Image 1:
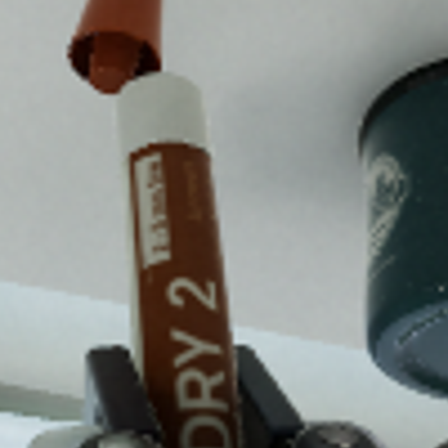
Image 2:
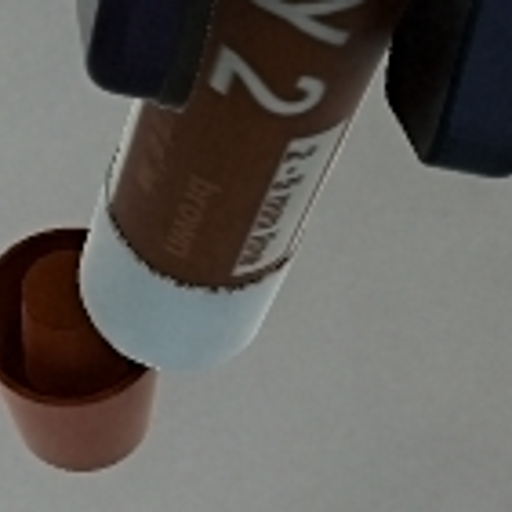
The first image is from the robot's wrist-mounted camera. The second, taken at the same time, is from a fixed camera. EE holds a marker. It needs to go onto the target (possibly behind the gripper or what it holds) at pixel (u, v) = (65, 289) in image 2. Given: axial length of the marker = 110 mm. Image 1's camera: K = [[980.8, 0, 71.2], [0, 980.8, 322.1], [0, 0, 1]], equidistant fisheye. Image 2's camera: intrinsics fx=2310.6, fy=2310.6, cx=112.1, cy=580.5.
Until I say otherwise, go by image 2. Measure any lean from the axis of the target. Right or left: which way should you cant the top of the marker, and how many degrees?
Left, 12 degrees

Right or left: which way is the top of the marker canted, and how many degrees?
Right, 12 degrees

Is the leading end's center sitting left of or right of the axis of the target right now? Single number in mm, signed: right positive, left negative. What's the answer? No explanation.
9.8

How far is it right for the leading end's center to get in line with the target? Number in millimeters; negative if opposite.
-9.8

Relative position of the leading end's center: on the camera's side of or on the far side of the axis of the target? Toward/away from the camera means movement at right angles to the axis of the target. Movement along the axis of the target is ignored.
camera's side

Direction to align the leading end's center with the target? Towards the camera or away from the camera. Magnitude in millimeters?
2.0 mm away
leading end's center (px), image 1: [159, 101]
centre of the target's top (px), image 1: [109, 82]
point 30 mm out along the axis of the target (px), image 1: [85, 209]
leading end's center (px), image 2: [171, 289]
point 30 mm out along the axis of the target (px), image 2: [43, 127]
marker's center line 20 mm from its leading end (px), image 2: [215, 180]
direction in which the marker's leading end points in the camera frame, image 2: [-0.16, 0.34, 0.93]
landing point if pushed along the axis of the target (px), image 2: [172, 299]
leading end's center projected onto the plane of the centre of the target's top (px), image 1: [160, 92]

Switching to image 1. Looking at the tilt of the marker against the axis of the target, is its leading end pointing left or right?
left

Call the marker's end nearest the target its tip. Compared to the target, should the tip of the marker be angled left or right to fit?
Right.
